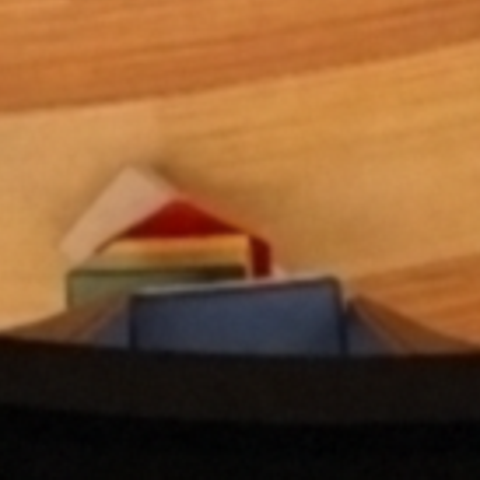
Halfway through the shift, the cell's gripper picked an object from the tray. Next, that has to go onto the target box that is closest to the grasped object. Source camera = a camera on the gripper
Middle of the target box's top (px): [159, 352]
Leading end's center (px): [241, 374]
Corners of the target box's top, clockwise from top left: [63, 270], [245, 265], [256, 429], [74, 434]
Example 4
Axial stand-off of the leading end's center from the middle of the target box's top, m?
Can't tell exactly when looking along the axis: probably 0.0010 to 0.0220 m. A look from the side would settle it.
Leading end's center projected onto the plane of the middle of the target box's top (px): [241, 365]
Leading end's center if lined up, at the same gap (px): [156, 361]
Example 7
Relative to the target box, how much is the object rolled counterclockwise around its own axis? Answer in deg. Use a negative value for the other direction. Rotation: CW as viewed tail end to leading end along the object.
2
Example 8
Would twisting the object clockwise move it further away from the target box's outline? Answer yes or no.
No
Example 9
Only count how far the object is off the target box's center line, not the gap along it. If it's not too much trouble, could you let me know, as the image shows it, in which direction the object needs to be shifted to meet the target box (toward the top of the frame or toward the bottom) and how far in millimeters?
Toward the top of the frame, 2.0 mm
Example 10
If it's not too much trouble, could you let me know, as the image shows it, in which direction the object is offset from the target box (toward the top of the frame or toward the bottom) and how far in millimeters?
Toward the bottom of the frame, 2.0 mm
